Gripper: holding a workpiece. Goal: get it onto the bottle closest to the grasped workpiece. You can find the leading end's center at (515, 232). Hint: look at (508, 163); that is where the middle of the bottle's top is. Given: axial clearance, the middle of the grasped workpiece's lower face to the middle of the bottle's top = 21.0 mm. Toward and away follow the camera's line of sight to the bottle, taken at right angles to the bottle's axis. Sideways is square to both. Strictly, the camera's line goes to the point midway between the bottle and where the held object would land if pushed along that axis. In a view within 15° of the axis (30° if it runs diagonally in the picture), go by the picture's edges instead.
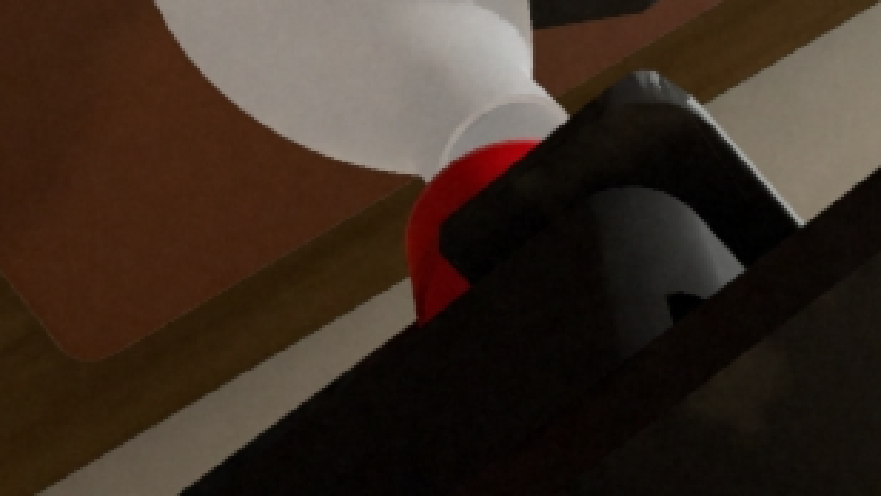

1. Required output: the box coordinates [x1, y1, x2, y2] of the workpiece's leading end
[404, 137, 622, 319]
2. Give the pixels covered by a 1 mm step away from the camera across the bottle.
4.7
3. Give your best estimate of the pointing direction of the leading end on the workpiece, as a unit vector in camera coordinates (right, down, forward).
[-0.17, -0.44, 0.88]
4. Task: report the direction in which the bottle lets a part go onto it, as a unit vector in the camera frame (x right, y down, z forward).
[-0.45, -0.41, 0.79]
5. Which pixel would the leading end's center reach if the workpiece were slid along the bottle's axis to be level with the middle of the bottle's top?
(456, 159)
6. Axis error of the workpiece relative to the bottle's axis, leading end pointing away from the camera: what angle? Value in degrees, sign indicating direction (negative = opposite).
10
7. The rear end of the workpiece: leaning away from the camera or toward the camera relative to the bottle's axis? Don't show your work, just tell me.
Toward
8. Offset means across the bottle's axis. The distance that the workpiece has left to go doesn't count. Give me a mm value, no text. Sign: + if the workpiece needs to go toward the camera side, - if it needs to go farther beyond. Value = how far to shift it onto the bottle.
-7.7
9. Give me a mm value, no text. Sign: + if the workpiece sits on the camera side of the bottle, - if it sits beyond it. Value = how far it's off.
7.7
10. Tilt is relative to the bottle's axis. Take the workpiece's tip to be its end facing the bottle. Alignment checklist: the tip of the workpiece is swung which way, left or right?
right
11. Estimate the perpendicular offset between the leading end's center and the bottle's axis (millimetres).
9.7
